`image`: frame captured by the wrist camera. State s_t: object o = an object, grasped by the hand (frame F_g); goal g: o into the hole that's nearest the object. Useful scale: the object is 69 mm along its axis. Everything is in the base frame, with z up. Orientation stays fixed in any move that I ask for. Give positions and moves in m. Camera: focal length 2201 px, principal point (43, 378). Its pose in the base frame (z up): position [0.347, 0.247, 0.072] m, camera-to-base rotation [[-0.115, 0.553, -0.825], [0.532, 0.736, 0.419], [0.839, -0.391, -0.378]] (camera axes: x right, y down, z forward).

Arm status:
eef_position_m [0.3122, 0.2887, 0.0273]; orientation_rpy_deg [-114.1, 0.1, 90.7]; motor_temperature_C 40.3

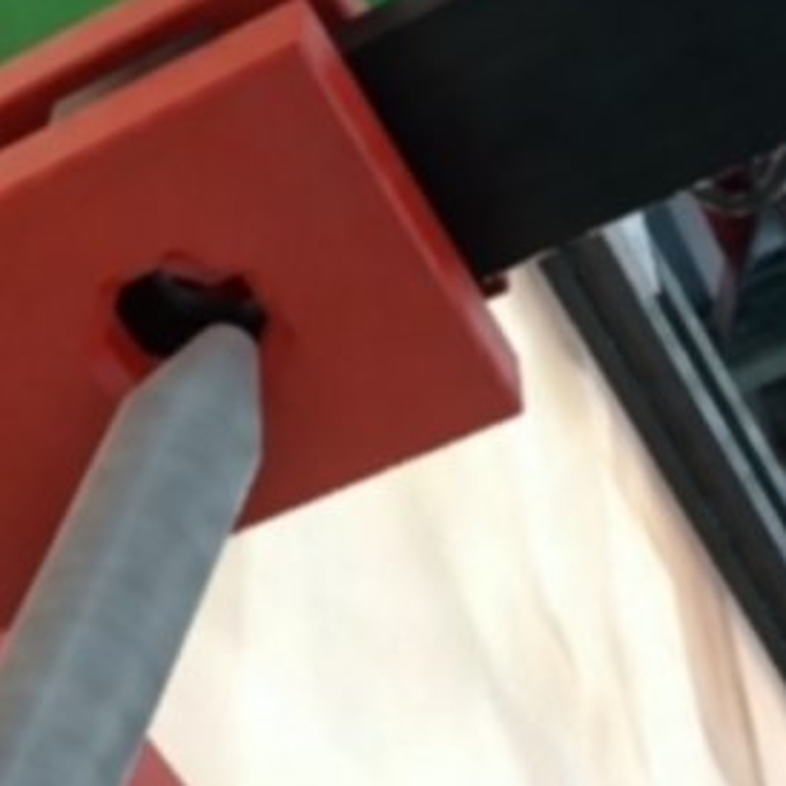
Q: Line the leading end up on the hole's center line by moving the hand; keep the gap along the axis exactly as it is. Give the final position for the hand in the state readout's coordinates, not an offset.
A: [0.3122, 0.2921, 0.0227]
